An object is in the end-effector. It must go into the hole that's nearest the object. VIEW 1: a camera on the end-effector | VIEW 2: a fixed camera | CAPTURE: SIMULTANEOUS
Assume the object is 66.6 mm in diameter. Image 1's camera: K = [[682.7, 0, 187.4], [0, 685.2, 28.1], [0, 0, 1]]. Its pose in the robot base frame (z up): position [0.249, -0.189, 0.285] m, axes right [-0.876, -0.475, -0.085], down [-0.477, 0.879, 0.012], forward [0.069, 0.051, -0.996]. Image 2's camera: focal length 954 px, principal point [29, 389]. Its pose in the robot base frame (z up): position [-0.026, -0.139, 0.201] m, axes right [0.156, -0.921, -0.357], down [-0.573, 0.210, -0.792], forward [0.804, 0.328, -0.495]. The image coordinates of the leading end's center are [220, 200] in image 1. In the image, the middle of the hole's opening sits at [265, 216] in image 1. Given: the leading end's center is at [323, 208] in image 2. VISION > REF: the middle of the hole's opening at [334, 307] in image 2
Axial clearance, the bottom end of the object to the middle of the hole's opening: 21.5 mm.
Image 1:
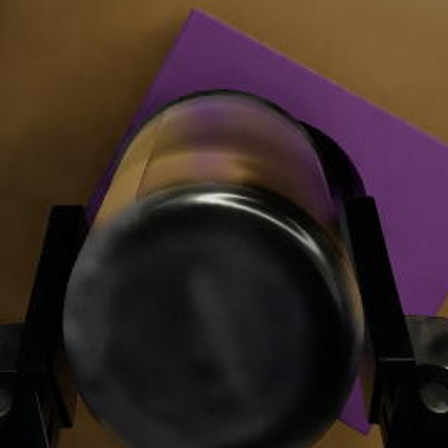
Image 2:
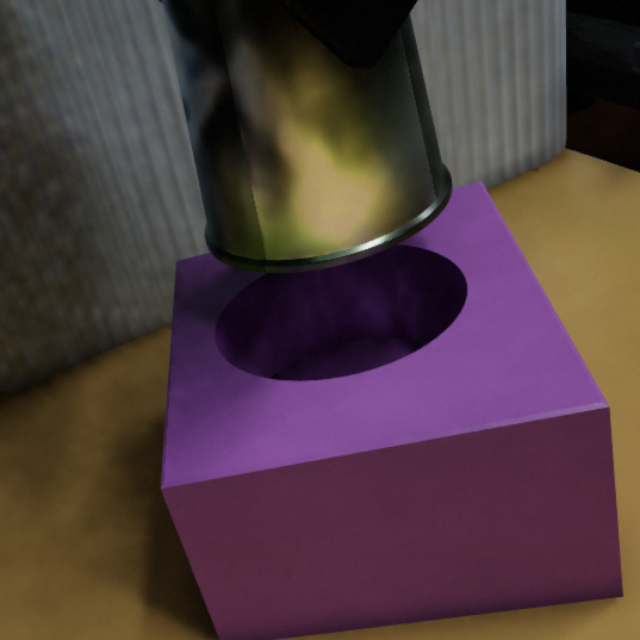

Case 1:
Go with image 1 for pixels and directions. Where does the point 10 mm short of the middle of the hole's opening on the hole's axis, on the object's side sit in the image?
[266, 225]
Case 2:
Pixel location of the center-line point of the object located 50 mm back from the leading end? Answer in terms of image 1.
[216, 255]
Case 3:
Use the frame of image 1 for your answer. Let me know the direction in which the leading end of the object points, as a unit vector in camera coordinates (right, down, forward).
[0.06, 0.00, 1.00]
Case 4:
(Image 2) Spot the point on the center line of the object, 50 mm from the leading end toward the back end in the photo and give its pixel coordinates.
[286, 34]
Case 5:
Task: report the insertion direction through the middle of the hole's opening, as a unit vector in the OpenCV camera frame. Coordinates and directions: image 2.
[0.36, 0.79, 0.50]
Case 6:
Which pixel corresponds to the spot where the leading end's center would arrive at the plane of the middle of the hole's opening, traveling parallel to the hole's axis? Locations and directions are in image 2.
[338, 274]
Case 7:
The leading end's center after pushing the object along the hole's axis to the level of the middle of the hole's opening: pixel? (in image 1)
[222, 183]
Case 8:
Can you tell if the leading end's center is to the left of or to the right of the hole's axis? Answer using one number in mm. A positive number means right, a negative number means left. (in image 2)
3
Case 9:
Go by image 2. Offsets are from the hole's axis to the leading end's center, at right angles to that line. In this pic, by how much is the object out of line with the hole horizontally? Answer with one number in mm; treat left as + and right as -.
-3 mm
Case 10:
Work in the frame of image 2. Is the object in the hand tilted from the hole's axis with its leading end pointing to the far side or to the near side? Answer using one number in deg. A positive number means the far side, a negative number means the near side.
1
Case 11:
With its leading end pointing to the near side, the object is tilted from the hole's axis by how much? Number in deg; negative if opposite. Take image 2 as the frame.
-1
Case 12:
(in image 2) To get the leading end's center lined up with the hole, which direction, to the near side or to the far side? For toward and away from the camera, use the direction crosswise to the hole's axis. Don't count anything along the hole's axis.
Near side
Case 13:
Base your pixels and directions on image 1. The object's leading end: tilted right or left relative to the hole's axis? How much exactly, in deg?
Left, 1°
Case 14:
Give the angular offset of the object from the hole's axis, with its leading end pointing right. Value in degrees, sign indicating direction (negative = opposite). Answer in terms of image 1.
-1
